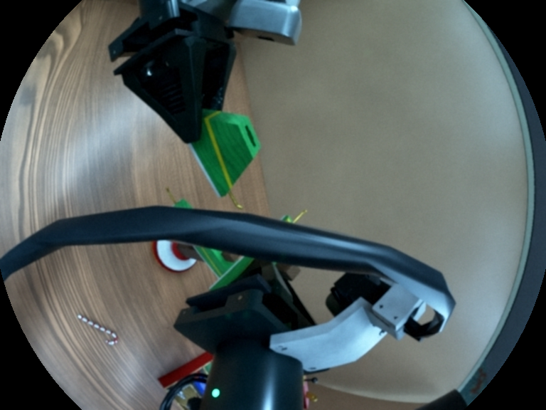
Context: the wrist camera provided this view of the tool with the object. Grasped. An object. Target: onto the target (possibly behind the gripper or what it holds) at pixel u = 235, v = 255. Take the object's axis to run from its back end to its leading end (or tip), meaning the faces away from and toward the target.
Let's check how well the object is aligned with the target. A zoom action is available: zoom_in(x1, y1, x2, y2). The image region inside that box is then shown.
zoom_in(180, 210, 330, 360)
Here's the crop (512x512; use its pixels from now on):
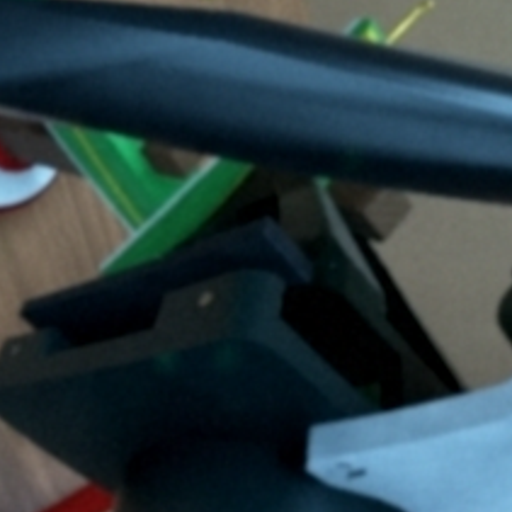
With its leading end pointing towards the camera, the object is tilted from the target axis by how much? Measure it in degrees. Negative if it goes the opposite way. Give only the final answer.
-17.1
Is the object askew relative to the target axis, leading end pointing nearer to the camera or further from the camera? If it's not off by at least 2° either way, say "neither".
Further
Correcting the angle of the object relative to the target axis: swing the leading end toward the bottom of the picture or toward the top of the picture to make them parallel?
Down
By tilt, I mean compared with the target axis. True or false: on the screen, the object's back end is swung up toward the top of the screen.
False
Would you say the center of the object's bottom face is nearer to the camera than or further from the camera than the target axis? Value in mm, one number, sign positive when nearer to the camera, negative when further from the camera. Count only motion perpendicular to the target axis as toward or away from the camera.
-2
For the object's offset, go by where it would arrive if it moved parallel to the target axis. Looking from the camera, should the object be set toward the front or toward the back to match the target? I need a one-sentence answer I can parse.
It should be set toward the front.
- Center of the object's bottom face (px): x=259, y=164
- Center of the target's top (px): x=189, y=155
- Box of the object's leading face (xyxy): [98, 18, 392, 319]
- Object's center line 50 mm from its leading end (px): x=344, y=194
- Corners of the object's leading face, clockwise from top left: x=98, y=267, x=357, y=18, x=392, y=72, x=151, y=319
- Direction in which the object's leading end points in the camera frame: [-0.55, 0.06, 0.84]
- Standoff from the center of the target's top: 34 mm
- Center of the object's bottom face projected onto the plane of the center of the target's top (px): x=194, y=155
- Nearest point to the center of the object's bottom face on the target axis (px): x=255, y=164
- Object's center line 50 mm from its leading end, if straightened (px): x=382, y=176
